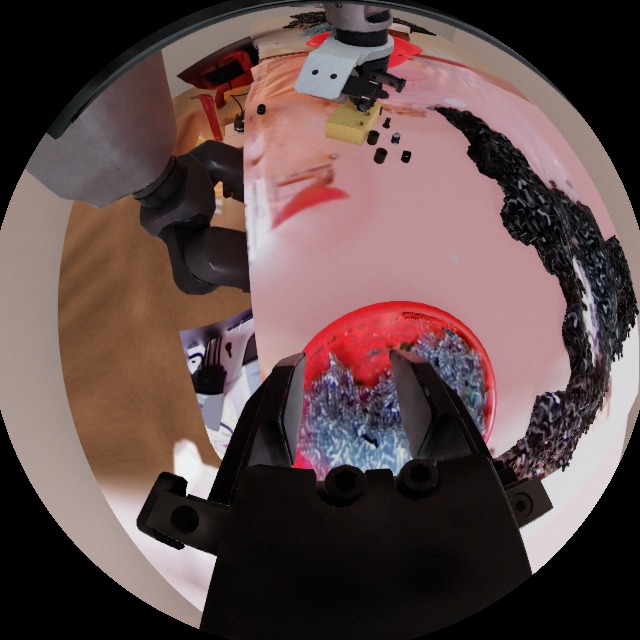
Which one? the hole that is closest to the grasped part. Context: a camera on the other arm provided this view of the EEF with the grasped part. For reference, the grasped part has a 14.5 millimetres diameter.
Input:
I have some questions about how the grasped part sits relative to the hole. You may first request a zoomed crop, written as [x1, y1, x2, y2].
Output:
[320, 70, 420, 170]
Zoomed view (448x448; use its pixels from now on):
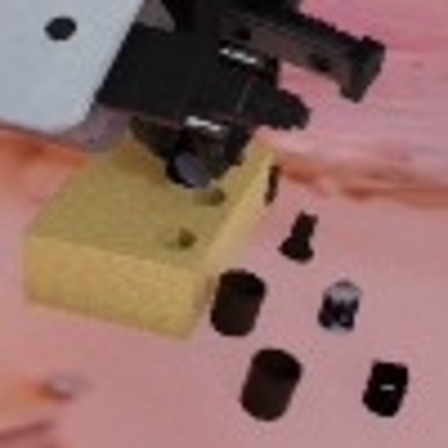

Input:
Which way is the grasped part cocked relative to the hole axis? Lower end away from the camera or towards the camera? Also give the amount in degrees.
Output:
Unclear from this view: somewhere between 24° towards and 7° away. A closer look or another angle would help.

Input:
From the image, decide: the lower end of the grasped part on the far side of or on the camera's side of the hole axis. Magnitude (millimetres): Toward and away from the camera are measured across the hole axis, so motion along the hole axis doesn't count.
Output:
Hard to tell from this view: probably between 6.0 mm to the camera's side and 7.0 mm to the far side. A closer look or another angle would help.

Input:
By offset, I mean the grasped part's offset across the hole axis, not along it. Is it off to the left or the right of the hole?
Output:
left

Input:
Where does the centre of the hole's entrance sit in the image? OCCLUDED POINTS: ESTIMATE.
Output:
(202, 194)

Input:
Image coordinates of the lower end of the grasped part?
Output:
(186, 182)

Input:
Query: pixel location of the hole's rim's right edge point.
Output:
(226, 197)

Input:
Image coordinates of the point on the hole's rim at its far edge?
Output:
(203, 183)

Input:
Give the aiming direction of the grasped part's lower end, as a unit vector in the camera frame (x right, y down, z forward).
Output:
[-0.11, 0.19, 0.98]

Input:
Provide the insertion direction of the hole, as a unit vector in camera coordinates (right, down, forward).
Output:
[0.06, 0.11, 0.99]

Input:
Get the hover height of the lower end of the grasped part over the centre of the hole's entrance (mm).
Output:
6.4 mm
